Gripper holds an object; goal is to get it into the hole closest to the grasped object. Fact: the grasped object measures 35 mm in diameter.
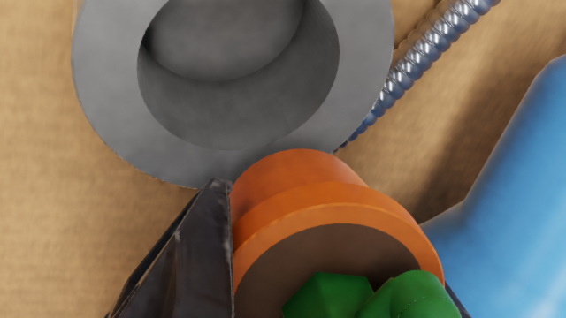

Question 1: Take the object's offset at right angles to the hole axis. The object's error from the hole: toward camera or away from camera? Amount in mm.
Away from camera, 24.5 mm.
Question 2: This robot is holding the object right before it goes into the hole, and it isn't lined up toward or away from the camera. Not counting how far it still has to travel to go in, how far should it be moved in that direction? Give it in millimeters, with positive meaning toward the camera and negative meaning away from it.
+24.5 mm
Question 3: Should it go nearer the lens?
Yes
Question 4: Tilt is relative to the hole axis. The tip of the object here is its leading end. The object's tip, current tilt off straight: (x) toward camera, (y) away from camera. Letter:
y
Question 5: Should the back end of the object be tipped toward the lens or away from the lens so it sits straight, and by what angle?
Away from the lens, 15.2°
